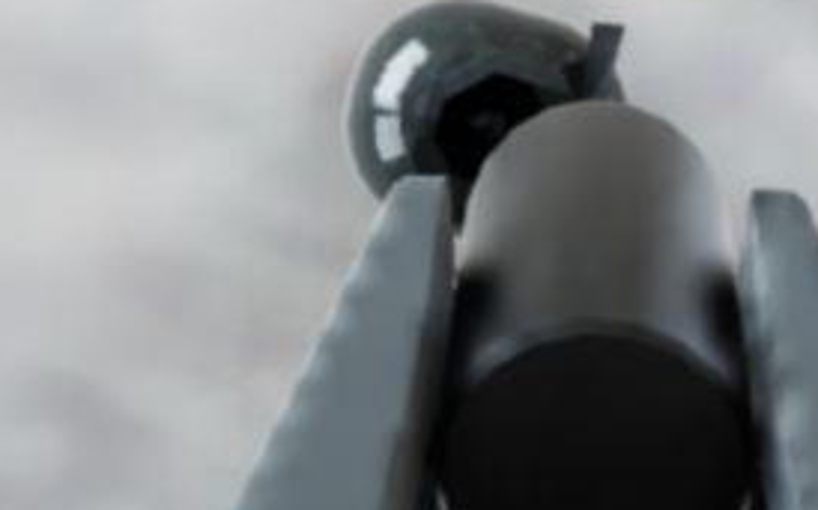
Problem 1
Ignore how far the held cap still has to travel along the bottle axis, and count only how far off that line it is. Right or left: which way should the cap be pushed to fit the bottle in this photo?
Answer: It should be pushed to the left.
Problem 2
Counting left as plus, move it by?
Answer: 7.0 mm
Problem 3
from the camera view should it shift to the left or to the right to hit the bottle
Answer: to the left
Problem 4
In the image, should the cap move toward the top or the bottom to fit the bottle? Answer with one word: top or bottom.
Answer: top
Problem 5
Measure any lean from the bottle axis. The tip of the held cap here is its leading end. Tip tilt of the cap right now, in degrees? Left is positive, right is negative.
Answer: -5°
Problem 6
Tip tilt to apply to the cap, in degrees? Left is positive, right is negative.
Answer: +5°
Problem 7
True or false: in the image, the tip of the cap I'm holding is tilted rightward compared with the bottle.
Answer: True
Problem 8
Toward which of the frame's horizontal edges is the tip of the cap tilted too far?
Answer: Toward the top edge
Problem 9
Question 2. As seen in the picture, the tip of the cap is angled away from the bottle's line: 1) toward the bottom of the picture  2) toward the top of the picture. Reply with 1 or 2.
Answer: 2
